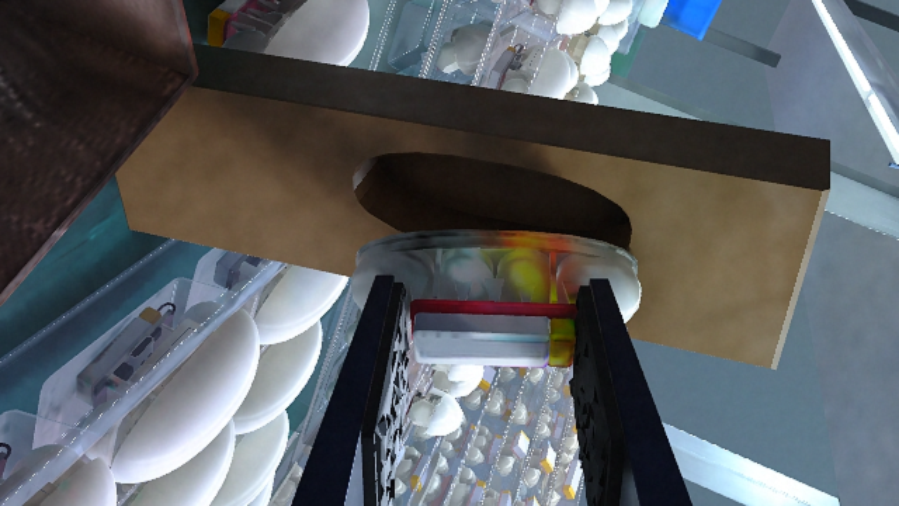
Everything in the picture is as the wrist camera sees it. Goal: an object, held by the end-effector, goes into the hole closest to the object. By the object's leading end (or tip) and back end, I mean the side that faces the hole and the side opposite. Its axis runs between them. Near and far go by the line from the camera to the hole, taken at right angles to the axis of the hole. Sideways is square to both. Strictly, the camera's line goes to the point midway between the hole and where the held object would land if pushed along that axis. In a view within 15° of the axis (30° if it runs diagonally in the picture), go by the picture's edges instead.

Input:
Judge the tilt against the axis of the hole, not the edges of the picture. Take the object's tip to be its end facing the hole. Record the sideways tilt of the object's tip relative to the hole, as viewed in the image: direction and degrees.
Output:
Left, 17°
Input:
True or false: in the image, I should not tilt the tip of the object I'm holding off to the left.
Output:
True
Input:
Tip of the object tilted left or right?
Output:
Left
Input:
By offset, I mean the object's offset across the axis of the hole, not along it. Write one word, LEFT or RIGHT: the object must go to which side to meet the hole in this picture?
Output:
LEFT
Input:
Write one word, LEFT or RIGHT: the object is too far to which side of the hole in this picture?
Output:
RIGHT
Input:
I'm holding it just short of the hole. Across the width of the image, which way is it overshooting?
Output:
To the right.
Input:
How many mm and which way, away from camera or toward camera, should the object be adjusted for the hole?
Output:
5.9 mm toward the camera.
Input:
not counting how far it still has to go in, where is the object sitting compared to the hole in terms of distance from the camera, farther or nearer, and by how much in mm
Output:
farther, 5.9 mm
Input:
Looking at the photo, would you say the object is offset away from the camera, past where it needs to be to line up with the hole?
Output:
Yes
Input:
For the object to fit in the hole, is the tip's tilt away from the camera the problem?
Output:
No
